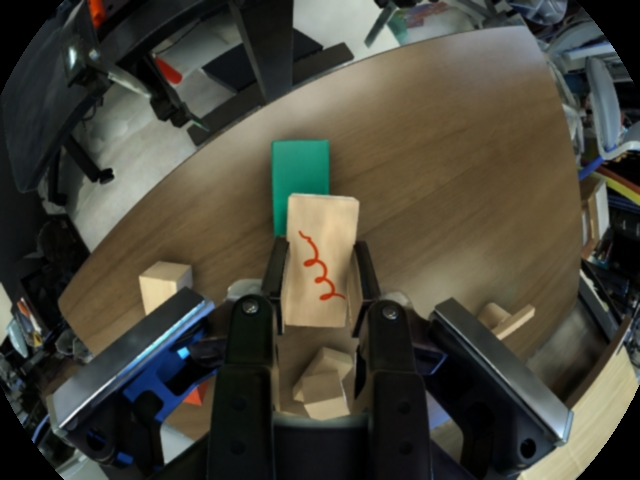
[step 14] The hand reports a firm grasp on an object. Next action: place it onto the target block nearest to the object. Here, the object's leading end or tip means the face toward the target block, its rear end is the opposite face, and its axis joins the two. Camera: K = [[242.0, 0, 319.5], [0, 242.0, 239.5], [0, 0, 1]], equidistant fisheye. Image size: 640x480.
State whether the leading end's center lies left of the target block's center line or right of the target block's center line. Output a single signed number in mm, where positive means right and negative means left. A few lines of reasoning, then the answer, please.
Leading end at (318, 257), target block at (301, 196)
Gap along the axis ≈ 16.5 mm
Pushed straight on, it lands at (314, 247)
Its miss has a component of 13.3 px right
Scale that way ≈ 1.88 px/mm
Offset = 13.3 / 1.88 = 7.1 mm
=> 7.1
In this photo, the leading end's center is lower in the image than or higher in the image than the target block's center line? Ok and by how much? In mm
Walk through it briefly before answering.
Leading end at (318, 257), target block at (301, 196)
Gap along the axis ≈ 16.5 mm
Pushed straight on, it lands at (314, 247)
Its miss has a component of 51.3 px down in the image
Scale that way ≈ 1.85 px/mm
Offset = 51.3 / 1.85 = 27.7 mm
=> 27.7 mm lower
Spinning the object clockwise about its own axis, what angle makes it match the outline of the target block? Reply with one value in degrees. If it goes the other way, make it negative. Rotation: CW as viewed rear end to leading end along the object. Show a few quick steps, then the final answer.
Across its leading end, its midline runs from (288, 255) to (347, 259)
Matched to the target block, that would run from (288, 257) to (347, 257)
So it's rolled about 4° clockwise
=> -4
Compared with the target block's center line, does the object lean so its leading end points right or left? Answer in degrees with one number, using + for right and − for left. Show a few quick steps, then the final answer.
Leading end at (318, 257)
10 mm back along its center line: (318, 265)
If it were straight, that would be at (320, 265)
The difference has a component of 2.1 px left
At about 2.24 px/mm, that's 2.1 / 2.24 = 0.9 mm
Its rear end leans asin(0.9 / 10) = 5° that way, so its leading end points right
=> 5
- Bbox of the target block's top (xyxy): [270, 139, 329, 252]
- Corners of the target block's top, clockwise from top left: (270, 140), (329, 139), (329, 250), (274, 252)
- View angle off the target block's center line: 6°
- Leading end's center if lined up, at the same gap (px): (302, 200)
